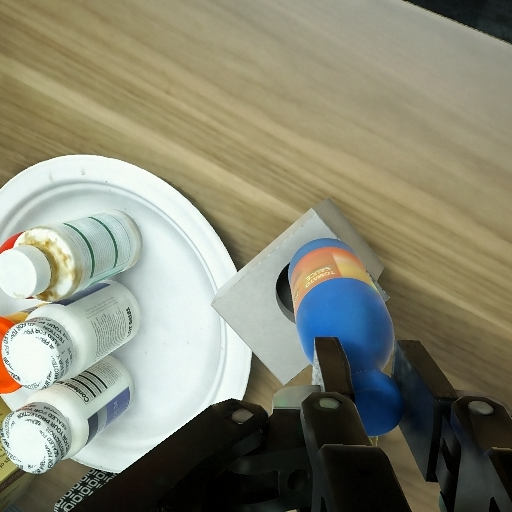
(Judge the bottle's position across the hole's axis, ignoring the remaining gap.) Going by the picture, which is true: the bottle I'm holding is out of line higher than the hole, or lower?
higher
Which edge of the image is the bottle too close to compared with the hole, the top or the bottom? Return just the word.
top
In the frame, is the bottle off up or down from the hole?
up
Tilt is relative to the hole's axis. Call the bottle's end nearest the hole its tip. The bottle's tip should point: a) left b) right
b
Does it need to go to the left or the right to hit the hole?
left
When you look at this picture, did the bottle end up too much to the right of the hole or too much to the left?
right
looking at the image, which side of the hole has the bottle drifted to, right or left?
right
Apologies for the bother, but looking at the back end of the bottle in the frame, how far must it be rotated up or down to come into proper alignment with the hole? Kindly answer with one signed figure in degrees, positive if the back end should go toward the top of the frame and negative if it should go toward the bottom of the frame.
+10°
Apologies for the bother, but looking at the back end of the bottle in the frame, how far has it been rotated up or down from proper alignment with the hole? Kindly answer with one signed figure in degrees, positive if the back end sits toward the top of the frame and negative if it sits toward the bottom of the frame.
-10°
